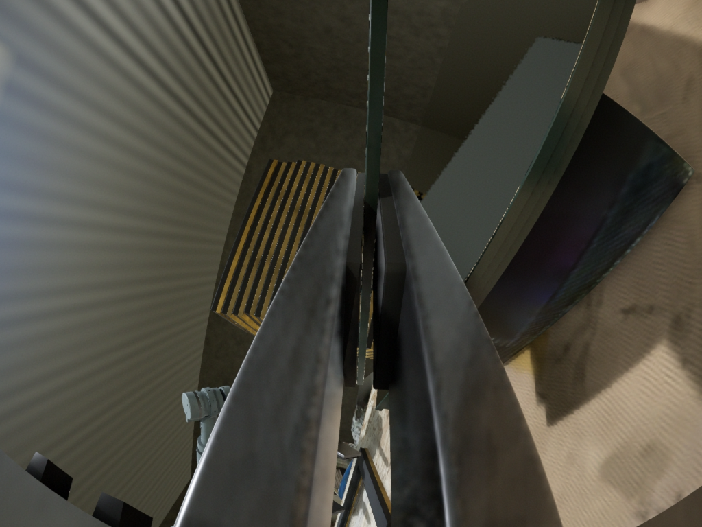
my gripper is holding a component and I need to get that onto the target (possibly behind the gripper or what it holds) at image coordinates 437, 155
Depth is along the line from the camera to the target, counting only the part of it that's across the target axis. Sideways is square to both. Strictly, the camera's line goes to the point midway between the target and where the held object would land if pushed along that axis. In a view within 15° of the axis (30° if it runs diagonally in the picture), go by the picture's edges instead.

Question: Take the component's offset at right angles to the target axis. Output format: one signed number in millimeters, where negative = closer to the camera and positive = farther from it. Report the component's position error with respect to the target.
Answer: 6.7

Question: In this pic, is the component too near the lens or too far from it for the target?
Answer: Too far

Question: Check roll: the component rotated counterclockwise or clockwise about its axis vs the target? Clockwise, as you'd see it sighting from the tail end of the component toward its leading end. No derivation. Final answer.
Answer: clockwise

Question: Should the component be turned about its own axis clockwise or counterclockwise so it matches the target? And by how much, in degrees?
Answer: counterclockwise, 4.4°

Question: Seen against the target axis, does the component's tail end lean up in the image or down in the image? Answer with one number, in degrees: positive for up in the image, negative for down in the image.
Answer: -13.1

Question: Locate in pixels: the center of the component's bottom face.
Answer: [373, 136]

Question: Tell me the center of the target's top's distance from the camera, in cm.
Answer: 14.5 cm

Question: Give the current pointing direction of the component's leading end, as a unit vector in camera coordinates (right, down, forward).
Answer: [1.00, 0.04, -0.04]

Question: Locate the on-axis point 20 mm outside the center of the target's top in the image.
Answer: [394, 141]

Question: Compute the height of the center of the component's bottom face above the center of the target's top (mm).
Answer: 29.6 mm

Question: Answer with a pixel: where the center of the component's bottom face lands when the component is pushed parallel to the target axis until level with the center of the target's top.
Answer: [434, 154]
